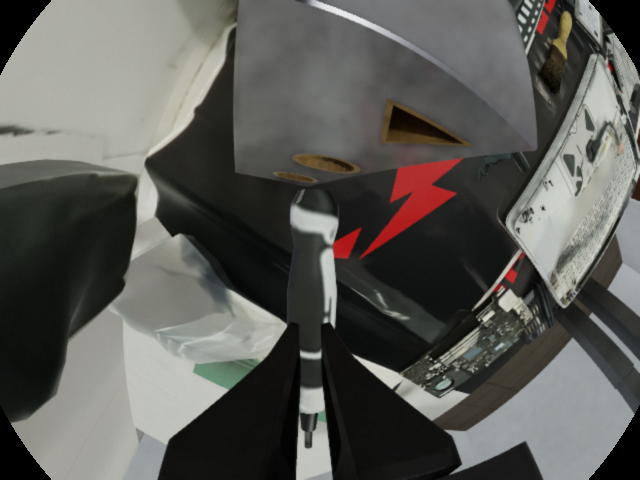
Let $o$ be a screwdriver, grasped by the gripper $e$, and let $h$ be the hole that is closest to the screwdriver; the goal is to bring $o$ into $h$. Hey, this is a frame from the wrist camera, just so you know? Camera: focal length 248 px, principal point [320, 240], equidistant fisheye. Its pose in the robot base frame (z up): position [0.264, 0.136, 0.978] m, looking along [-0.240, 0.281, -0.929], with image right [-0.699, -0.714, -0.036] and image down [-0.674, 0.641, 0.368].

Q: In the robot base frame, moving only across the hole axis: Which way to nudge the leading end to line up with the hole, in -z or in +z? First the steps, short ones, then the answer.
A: Move right ≈ 2.2 mm, along [-0.82, -0.57, -0.01]
Move away from the camera ≈ -7.0 mm, along [-0.16, 0.24, -0.96]
z: 2.2 × -0.01 + -7.0 × -0.96 = 6.7 mm
So: +z

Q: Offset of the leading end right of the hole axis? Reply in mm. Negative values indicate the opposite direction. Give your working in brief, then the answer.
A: Leading end at [315, 192], hole at [326, 164]
Gap along the axis ≈ 10.9 mm
Pushed straight in, it lands at [320, 166]
Its miss has a component of 5.5 px left
Scale that way ≈ 2.47 px/mm
Offset = 5.5 / 2.47 = 2.2 mm
So: -2.2

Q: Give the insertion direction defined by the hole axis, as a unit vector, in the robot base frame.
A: [0.55, -0.78, -0.29]

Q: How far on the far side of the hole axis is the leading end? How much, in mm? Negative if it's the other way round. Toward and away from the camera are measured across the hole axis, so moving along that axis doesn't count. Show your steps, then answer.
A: Leading end at [315, 192], hole at [326, 164]
Gap along the axis ≈ 10.9 mm
Pushed straight in, it lands at [320, 166]
Its miss has a component of 3.6 px away from the camera
Scale that way ≈ 0.51 px/mm
Offset = 3.6 / 0.51 = 7.1 mm
So: 7.1

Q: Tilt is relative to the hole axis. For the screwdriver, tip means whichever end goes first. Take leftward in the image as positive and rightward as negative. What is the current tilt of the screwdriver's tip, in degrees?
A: 9°

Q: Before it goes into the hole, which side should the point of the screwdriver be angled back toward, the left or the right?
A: It should be angled back toward the right.

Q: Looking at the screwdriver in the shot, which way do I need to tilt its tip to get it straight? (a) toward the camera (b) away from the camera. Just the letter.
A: a

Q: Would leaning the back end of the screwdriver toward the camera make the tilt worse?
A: Yes

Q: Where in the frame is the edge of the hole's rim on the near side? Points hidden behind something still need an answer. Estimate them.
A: [327, 157]

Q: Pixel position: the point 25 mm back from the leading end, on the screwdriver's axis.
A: [313, 252]

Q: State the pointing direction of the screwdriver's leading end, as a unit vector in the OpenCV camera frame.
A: [0.03, -1.00, -0.03]

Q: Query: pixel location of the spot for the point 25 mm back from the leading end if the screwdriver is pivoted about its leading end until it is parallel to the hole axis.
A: [304, 250]
